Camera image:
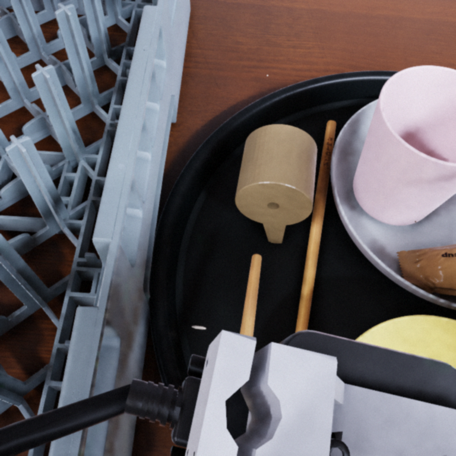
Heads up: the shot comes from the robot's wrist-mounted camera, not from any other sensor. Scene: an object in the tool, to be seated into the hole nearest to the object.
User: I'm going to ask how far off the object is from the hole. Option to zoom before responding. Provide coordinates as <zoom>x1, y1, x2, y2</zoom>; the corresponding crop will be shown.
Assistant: <zoom>220, 180, 360, 320</zoom>
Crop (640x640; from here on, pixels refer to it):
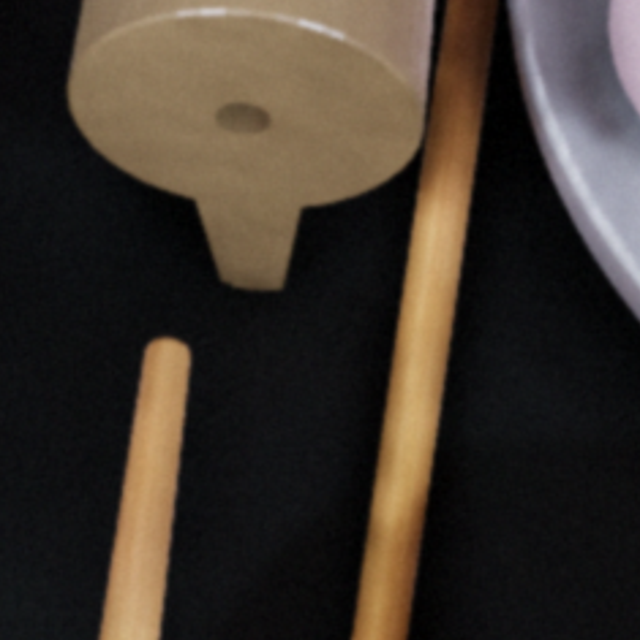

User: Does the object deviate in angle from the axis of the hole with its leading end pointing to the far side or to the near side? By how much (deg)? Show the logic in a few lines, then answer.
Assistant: If it were straight, the object would be seen about 64° from end-on
It's seen about 56° from end-on
Its tail end leans 64 - 56 = 8° to the near side, so its leading end points to the far side
Final answer: Far side, 8 deg

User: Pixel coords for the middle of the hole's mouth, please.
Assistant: (242, 118)

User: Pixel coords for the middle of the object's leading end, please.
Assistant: (168, 346)

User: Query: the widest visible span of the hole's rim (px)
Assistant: 57 px

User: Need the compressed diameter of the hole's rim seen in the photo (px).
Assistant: 31 px

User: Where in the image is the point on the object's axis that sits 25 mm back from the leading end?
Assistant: (144, 525)

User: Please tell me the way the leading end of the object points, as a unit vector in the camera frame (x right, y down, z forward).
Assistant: [0.15, -0.79, 0.60]

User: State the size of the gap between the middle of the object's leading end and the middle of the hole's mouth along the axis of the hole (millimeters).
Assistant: 33.0 mm

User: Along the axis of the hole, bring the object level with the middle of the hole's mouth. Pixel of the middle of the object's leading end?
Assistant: (201, 122)
